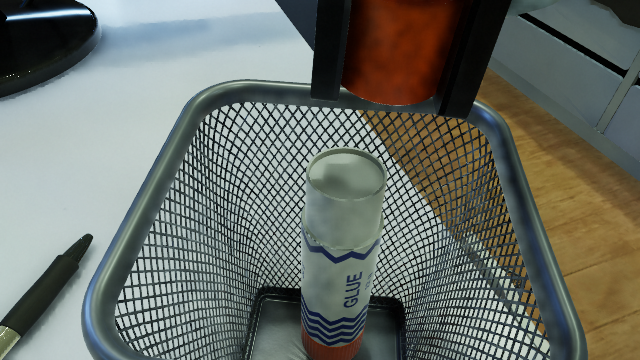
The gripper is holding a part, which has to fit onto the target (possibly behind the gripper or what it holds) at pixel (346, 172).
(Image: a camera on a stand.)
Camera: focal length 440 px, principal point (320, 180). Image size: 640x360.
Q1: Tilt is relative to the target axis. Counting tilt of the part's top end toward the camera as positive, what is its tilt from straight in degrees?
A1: 2°

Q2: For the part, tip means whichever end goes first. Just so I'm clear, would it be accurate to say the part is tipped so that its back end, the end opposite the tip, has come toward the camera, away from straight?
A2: Yes

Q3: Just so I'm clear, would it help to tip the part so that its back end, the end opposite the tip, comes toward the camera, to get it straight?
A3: No

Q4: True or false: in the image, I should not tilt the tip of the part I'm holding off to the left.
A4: True

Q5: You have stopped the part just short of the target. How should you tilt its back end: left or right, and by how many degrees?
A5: Left, 3°

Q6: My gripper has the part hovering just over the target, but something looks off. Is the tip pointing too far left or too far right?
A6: Too far left.

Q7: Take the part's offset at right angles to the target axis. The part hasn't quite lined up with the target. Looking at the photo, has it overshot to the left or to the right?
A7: It has overshot to the right.

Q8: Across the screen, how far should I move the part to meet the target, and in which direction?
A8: 7 mm to the left

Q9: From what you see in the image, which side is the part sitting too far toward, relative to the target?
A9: The right

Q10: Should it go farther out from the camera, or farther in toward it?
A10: Farther in toward the camera, 7 mm.
